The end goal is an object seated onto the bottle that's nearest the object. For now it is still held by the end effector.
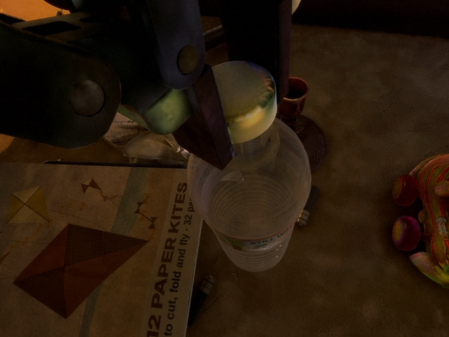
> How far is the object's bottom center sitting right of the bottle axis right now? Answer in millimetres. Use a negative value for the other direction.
-1.9

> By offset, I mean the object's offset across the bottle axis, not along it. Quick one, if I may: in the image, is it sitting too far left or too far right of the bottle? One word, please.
left

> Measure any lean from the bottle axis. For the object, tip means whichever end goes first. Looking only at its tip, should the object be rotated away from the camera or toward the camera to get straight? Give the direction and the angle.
Away from the camera, 3°

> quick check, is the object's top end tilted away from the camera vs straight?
yes
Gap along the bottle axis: 7.7 mm

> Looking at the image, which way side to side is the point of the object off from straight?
Right

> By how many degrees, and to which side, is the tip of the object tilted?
3° to the right
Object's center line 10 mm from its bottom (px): [230, 89]
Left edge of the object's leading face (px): [195, 118]

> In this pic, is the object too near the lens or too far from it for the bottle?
Too near

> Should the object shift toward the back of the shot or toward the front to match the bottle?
Toward the back
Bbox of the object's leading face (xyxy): [195, 82, 276, 144]
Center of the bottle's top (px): [241, 119]
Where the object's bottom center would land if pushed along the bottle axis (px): [236, 124]
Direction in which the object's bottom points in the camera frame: [0.18, 0.52, 0.83]
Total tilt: 4 degrees
